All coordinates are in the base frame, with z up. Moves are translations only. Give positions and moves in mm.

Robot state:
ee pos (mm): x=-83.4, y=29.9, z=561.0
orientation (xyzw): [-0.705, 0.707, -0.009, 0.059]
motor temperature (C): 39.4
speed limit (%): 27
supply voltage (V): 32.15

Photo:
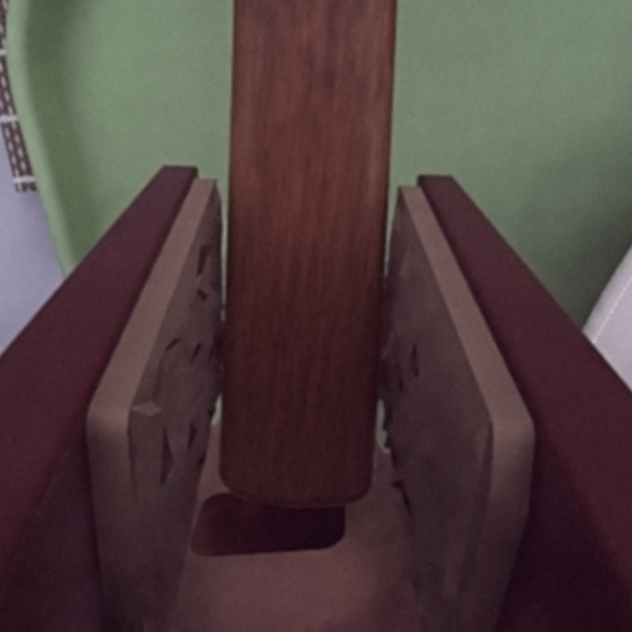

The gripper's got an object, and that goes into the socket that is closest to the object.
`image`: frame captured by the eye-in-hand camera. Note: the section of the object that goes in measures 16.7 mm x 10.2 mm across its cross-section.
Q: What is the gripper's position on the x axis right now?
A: -83.4 mm
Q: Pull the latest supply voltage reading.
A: 32.15 V
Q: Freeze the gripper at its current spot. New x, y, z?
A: x=-83.4, y=29.9, z=561.0
